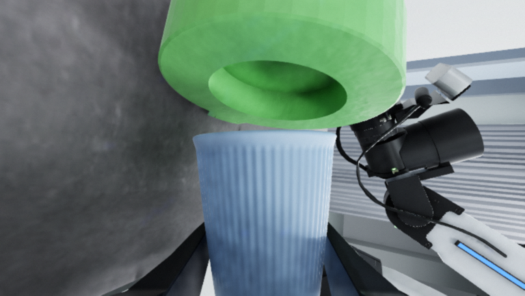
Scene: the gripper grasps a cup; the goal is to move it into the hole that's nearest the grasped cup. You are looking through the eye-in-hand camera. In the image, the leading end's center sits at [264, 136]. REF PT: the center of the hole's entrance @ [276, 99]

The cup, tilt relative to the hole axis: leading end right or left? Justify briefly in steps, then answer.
Leading end at [264, 136]
50 mm back along its center line: [265, 220]
If it were straight, that would be at [253, 222]
The difference has a component of 12.5 px right
At about 1.72 px/mm, that's 12.5 / 1.72 = 7.3 mm
Its tail end leans asin(7.3 / 50) = 8° that way, so its leading end points left
=> left

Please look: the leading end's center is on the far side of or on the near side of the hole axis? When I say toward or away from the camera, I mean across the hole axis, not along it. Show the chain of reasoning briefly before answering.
Leading end at [264, 136], hole at [276, 99]
Gap along the axis ≈ 28.6 mm
Pushed straight in, it lands at [270, 92]
Its miss has a component of 5.6 px to the near side
Scale that way ≈ 0.64 px/mm
Offset = 5.6 / 0.64 = 8.8 mm
=> near side

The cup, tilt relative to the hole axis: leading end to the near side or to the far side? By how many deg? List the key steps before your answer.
If it were straight, the cup would be seen about 77° from end-on
It's seen about 86° from end-on
Its tail end leans 86 - 77 = 9° to the far side, so its leading end points to the near side
=> 9° to the near side

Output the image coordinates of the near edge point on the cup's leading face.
[265, 129]

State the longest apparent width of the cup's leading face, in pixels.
144

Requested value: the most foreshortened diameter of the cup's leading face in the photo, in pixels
11

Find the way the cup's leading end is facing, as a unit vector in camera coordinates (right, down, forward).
[-0.02, -1.00, 0.03]

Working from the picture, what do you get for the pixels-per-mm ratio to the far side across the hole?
0.6

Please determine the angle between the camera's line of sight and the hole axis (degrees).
67
